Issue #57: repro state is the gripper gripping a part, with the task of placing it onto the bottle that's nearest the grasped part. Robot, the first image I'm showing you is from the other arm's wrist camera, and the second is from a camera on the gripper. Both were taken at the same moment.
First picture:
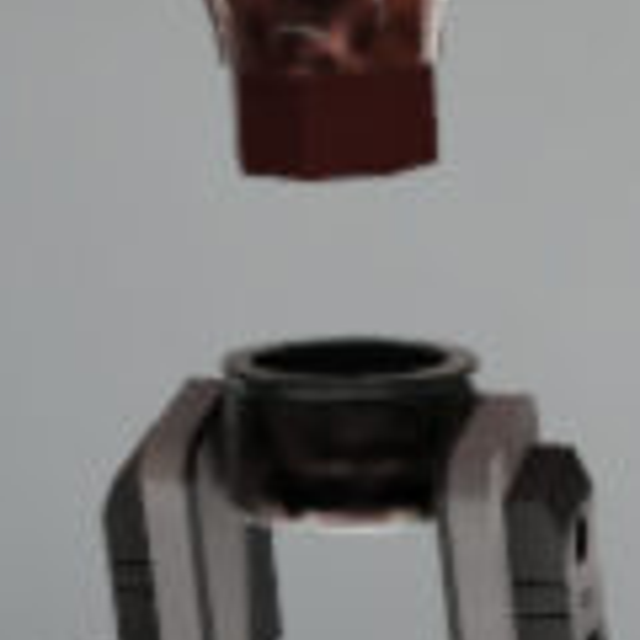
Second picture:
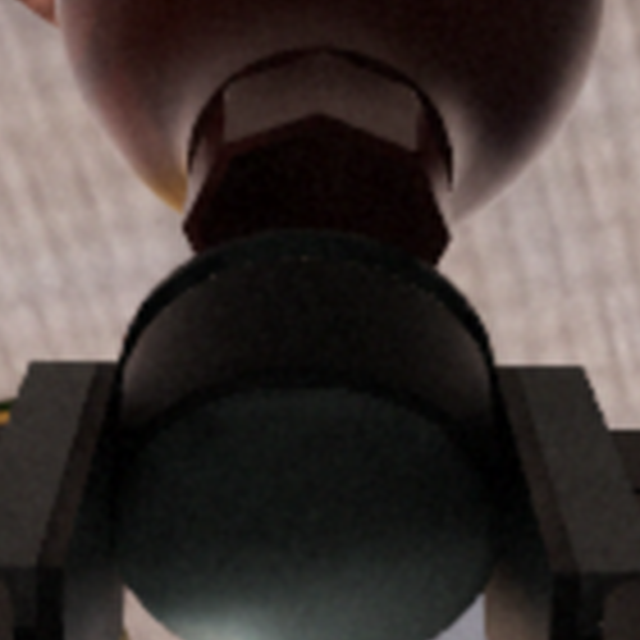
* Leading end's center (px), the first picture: (350, 359)
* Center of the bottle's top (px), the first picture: (337, 161)
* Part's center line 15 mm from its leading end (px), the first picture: (352, 484)
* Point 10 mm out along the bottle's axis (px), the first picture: (343, 246)
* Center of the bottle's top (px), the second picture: (315, 232)
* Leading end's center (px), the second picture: (306, 383)
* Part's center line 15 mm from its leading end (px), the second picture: (304, 514)
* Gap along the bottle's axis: 24 mm
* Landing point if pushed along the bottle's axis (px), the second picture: (314, 234)
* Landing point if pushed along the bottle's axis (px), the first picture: (338, 161)
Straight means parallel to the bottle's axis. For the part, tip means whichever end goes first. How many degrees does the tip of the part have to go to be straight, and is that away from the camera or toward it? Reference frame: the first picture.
4°, toward the camera
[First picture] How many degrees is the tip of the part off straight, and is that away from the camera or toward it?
4°, away from the camera
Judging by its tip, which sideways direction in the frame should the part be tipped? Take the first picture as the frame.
Left
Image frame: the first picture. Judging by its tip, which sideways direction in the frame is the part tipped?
Right
